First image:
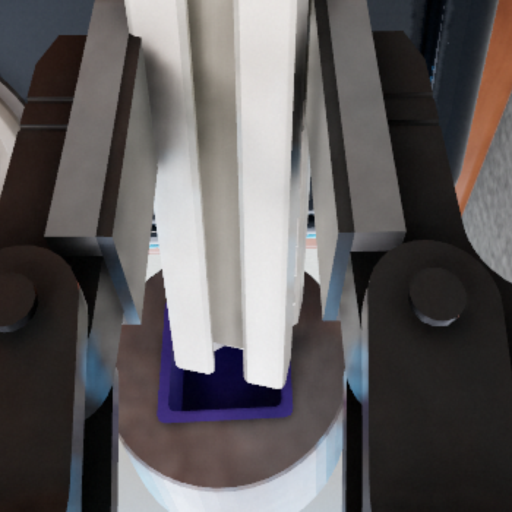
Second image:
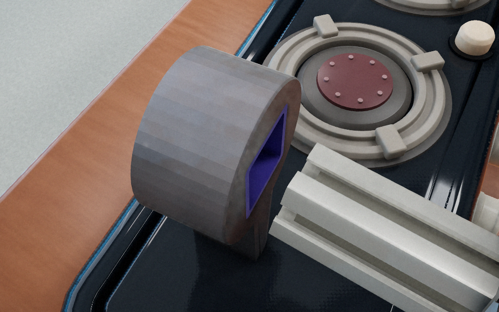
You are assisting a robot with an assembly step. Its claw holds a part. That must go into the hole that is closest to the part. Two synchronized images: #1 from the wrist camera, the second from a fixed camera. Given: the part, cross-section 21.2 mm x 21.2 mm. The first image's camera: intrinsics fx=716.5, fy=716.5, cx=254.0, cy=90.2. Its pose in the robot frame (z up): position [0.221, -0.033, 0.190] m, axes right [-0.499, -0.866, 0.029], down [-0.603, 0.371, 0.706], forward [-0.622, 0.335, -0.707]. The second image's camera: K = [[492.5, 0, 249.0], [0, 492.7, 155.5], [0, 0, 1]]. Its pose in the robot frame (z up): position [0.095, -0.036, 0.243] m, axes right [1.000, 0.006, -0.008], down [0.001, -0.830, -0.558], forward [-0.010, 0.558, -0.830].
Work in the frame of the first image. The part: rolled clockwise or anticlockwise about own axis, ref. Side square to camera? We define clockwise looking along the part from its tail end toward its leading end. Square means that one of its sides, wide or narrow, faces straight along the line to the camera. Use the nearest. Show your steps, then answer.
Across its leading end, its midline runs from (189, 318) to (294, 339)
Square to the camera, that would run from (187, 330) to (295, 326)
So it's rolled about 15° clockwise
Final answer: Clockwise
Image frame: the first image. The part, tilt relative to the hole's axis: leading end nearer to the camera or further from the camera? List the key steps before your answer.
Leading end at (241, 328)
50 mm back along its center line: (235, 143)
If it were straight, that would be at (213, 169)
The difference has a component of 22.1 px further from the camera
At about 5.12 px/mm, that's 22.1 / 5.12 = 4.3 mm
Its tail end leans asin(4.3 / 50) = 5° that way, so its leading end points nearer to the camera
Final answer: Nearer
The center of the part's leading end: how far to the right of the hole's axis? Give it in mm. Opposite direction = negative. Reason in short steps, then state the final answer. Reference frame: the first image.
Leading end at (241, 328), hole at (225, 353)
Gap along the axis ≈ 10.2 mm
Pushed straight in, it lands at (245, 351)
Its miss has a component of 20.1 px to the right
Scale that way ≈ 4.86 px/mm
Offset = 20.1 / 4.86 = 4.1 mm
Final answer: 4.1
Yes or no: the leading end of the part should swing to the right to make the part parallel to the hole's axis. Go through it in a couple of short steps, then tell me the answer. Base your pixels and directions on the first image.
Leading end at (241, 328)
50 mm back along its center line: (235, 143)
If it were straight, that would be at (213, 169)
The difference has a component of 27.2 px to the right
At about 6.67 px/mm, that's 27.2 / 6.67 = 4.1 mm
Its tail end leans asin(4.1 / 50) = 5° that way, so its leading end points to the left
Final answer: Yes
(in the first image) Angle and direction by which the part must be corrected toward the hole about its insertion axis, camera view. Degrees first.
14° counterclockwise
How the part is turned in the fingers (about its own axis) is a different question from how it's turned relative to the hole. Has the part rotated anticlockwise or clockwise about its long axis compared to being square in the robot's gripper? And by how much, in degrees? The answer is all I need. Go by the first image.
Clockwise, 13°
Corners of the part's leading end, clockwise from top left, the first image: (204, 275), (303, 293), (283, 390), (173, 366)
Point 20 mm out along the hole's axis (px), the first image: (214, 306)
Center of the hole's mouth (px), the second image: (266, 162)
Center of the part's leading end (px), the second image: (292, 187)
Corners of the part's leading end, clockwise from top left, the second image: (318, 140), (297, 188), (267, 234), (286, 187)
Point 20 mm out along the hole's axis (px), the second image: (331, 189)
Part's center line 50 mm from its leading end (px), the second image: (462, 280)
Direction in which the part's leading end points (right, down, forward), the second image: [-0.86, -0.47, 0.20]
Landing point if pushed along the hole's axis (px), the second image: (260, 174)
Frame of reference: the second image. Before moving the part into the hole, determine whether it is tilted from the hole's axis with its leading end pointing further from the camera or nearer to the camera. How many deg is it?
Nearer, 3°
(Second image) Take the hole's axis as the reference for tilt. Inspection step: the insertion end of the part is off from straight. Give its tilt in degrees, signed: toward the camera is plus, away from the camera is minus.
3°
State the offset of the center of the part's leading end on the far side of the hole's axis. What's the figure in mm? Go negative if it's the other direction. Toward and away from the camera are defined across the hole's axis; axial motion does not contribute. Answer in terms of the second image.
-1.9
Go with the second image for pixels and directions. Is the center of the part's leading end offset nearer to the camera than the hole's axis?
Yes
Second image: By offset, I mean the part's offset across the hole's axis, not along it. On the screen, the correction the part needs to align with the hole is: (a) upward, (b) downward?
(a) upward
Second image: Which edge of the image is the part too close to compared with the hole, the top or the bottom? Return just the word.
bottom
